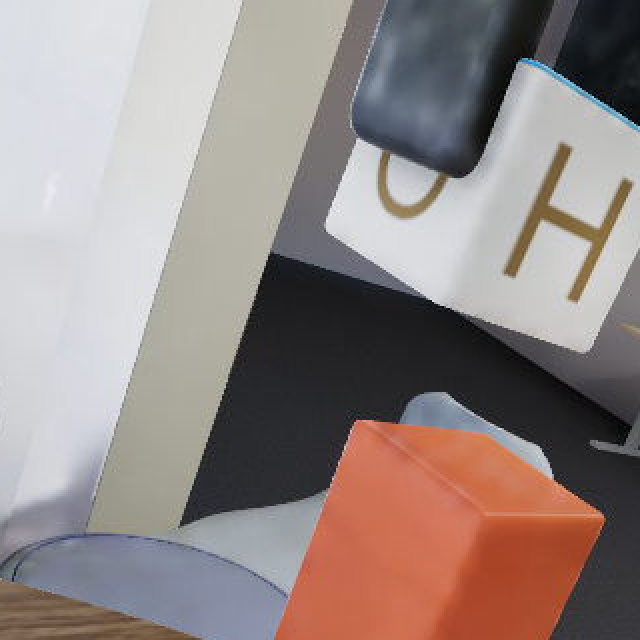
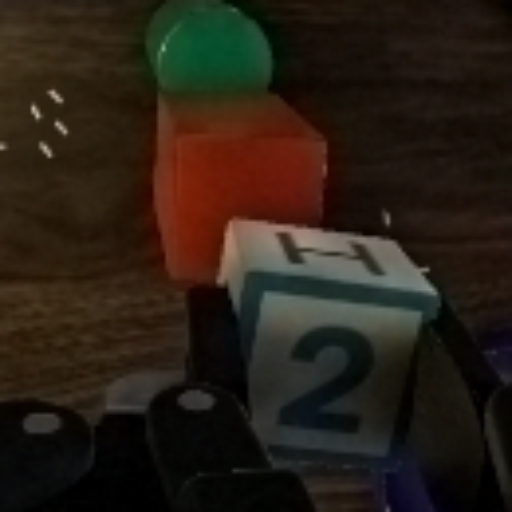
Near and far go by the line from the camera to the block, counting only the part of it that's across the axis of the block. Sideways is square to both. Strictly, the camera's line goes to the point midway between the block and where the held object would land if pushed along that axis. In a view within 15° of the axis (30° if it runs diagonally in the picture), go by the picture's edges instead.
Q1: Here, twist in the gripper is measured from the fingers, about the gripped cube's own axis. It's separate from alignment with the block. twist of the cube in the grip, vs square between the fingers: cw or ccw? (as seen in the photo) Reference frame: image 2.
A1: cw
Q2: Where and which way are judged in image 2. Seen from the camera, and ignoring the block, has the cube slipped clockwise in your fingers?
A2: Yes
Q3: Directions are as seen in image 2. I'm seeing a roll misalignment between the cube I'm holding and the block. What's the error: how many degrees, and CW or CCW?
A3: 5.6° CW
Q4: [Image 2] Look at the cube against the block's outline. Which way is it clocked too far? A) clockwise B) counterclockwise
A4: A
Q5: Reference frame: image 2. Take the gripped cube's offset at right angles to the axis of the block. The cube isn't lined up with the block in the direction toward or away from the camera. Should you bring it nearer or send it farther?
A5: Nearer
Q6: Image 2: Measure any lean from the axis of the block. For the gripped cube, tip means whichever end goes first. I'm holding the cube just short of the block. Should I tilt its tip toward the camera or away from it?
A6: Toward the camera.
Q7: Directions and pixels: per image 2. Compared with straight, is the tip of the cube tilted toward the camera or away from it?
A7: The tip is tilted 1.7° away from the camera.
